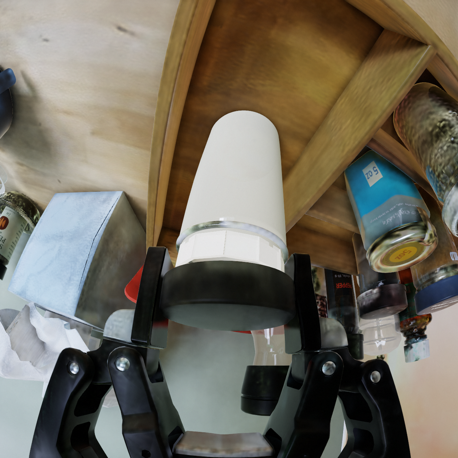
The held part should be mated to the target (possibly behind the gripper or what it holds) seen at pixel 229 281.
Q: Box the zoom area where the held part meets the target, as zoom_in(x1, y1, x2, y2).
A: zoom_in(120, 170, 340, 390)
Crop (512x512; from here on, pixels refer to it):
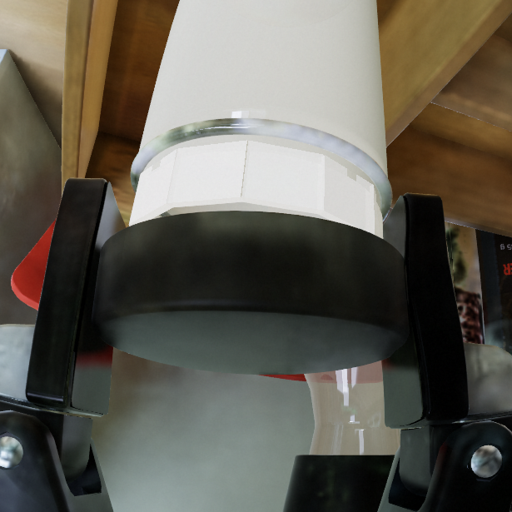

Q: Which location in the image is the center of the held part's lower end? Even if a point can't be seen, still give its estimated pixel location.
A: (252, 274)

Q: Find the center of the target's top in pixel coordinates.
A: (254, 259)

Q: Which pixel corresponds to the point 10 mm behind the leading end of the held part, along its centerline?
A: (250, 332)

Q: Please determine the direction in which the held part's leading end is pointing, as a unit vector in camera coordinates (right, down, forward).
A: [0.03, -0.82, 0.57]

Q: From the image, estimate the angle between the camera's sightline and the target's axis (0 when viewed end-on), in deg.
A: 68

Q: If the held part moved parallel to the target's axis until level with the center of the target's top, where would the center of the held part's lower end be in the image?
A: (254, 255)

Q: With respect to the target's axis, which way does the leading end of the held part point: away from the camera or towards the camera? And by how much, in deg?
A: 1 degree towards

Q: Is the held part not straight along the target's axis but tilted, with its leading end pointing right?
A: No

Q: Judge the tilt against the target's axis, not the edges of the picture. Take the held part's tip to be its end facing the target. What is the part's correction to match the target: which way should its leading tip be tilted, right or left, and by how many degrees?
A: Right, 4 degrees

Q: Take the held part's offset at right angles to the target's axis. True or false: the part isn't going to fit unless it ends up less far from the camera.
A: False

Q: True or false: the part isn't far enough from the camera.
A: True

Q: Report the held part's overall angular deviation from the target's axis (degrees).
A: 4
